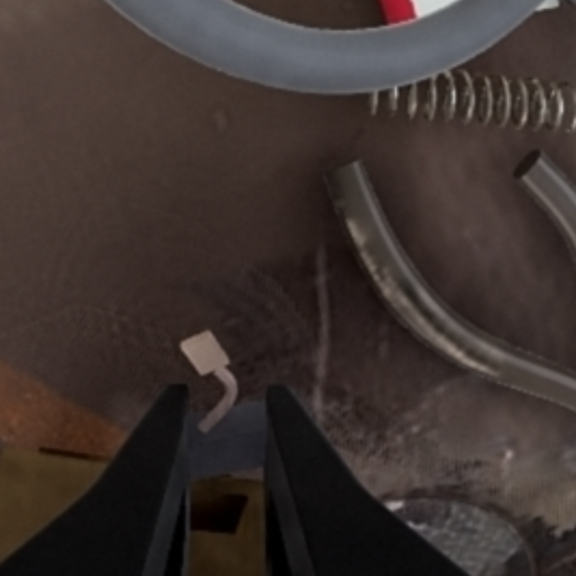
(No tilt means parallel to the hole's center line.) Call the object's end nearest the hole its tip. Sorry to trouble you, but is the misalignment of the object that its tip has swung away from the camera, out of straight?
Yes
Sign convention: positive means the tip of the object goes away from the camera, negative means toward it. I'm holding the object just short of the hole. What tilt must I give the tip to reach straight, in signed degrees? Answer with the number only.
-5
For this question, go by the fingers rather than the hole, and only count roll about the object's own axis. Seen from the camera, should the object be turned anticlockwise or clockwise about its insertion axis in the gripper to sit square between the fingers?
Clockwise
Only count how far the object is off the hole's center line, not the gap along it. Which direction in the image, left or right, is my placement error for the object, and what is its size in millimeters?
Right, 1.8 mm
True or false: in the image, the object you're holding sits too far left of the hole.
False
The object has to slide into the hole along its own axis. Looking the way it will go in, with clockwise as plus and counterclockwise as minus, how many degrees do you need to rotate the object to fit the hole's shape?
+14°
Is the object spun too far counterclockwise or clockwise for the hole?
Counterclockwise
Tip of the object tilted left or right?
Right
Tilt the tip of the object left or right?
Left
